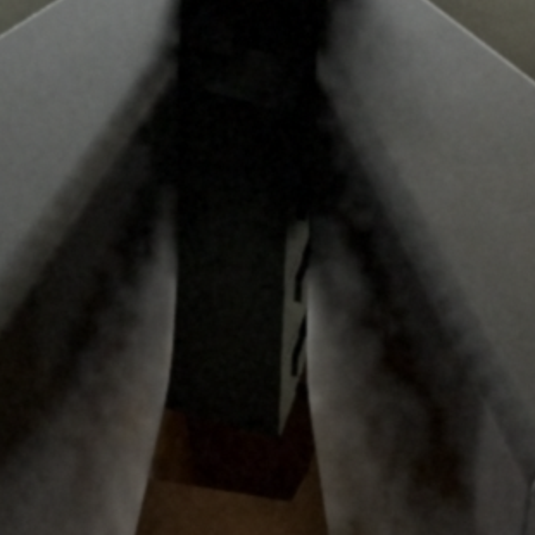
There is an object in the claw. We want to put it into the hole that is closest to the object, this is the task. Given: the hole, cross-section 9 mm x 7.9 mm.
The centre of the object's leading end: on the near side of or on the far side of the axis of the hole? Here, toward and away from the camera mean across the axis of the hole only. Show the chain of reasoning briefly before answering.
Leading end at (235, 375), hole at (235, 430)
Gap along the axis ≈ 1.8 mm
Pushed straight in, it lands at (238, 396)
Its miss has a component of 33.9 px to the far side
Scale that way ≈ 14.65 px/mm
Offset = 33.9 / 14.65 = 2.3 mm
Answer: far side
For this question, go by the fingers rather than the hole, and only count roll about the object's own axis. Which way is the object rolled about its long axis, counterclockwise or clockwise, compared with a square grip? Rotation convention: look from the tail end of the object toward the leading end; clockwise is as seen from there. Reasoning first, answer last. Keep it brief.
Across its leading end, its midline runs from (174, 358) to (297, 392)
Square in the fingers, that would run from (171, 373) to (300, 377)
So it's rolled about 16° clockwise
Answer: clockwise
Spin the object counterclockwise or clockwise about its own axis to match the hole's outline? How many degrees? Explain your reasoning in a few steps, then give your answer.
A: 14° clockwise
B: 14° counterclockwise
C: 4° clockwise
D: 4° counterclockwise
Across its leading end, its midline runs from (174, 358) to (297, 392)
Matched to the hole, that would run from (173, 361) to (298, 389)
So it's rolled about 4° clockwise
Answer: D
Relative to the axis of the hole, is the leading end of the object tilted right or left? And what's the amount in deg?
left, 5°
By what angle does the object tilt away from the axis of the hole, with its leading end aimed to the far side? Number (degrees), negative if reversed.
6
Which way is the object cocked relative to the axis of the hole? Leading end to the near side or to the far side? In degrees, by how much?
far side, 6°
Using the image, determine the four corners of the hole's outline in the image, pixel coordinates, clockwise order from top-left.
(176, 362), (332, 386), (299, 503), (136, 476)
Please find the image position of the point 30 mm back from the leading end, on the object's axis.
(240, 9)
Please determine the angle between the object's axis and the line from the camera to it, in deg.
32°
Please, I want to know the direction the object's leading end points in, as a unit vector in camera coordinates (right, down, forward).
[-0.02, 0.61, 0.79]
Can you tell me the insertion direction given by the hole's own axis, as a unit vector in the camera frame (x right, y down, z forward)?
[0.08, 0.68, 0.73]
